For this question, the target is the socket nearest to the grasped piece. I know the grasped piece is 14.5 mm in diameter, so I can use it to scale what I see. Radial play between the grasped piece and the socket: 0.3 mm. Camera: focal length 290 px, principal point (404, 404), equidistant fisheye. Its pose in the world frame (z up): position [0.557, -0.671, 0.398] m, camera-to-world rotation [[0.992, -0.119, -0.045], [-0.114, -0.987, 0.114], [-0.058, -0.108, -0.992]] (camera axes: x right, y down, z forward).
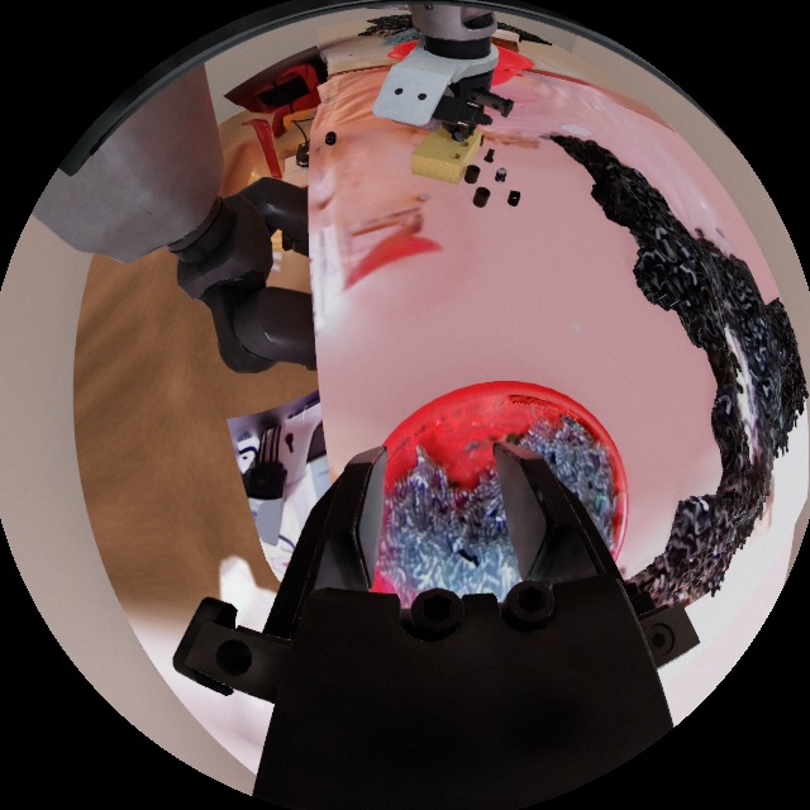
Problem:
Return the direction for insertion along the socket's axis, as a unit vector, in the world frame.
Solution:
[0.00, 0.00, -1.00]
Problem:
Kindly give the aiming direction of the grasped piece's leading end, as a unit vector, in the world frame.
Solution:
[-0.17, -0.07, -0.98]
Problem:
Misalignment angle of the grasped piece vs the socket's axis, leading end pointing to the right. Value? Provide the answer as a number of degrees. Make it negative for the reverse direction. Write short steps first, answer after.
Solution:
Leading end at (457, 140)
10 mm back along its center line: (459, 133)
If it were straight, that would be at (458, 133)
The difference has a component of 1.4 px to the right
At about 0.94 px/mm, that's 1.4 / 0.94 = 1.5 mm
Its tail end leans asin(1.5 / 10) = 9° that way, so its leading end points to the left
Final answer: -9
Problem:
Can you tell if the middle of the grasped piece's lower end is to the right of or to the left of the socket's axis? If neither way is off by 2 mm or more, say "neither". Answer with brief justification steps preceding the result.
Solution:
Leading end at (457, 140), socket at (462, 143)
Gap along the axis ≈ 6.4 mm
Pushed straight in, it lands at (457, 144)
Its miss has a component of 4.8 px to the left
Scale that way ≈ 0.91 px/mm
Offset = 4.8 / 0.91 = 5.3 mm
Final answer: Left
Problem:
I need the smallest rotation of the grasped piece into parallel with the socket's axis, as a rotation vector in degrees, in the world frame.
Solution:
[4, -10, 0]
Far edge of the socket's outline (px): (462, 140)
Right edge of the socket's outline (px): (469, 144)
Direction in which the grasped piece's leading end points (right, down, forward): [-0.11, 0.19, 0.98]
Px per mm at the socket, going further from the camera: 0.4
